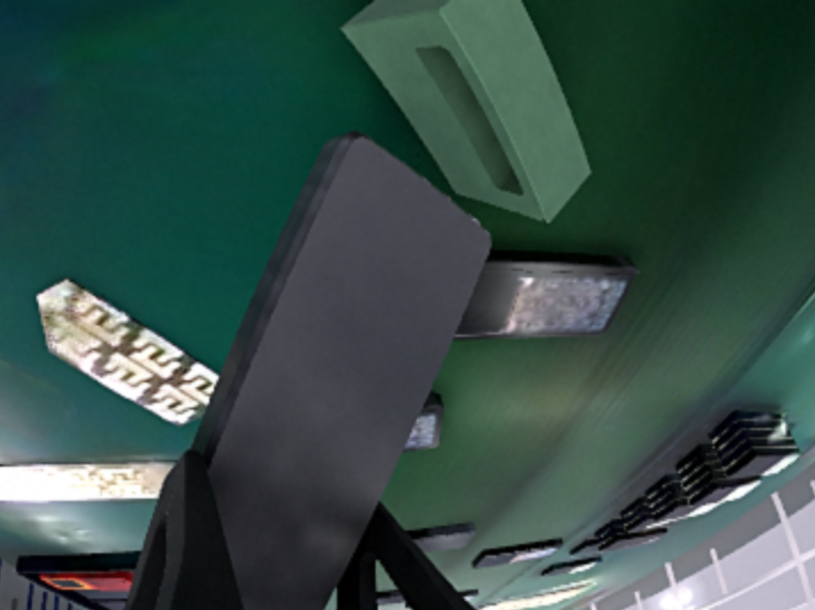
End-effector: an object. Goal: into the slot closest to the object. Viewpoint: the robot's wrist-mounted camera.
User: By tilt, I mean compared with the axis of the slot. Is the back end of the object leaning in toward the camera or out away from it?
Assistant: toward
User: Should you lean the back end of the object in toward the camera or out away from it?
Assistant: away
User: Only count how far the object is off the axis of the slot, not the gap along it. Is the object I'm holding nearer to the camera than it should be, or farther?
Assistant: It's nearer than it should be.
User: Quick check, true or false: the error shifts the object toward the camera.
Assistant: True
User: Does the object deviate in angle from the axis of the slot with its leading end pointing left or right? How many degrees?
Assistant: Left, 17.1°
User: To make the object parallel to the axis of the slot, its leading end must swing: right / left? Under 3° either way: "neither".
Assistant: Right
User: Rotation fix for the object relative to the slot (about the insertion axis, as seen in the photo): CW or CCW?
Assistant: CW
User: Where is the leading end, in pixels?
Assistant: (421, 184)
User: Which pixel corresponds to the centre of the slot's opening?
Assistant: (475, 124)
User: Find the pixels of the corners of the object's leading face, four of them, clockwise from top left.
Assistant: (333, 134), (358, 124), (496, 233), (468, 232)
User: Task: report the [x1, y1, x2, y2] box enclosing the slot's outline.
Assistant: [412, 45, 526, 197]
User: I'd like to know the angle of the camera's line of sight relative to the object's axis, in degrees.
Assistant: 66.6°
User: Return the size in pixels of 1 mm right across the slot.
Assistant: 3.6
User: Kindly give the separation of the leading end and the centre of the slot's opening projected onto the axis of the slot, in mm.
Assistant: 27.1 mm
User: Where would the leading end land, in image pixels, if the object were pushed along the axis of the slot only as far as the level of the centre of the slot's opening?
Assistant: (482, 122)
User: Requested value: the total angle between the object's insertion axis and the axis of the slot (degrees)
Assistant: 17.2°
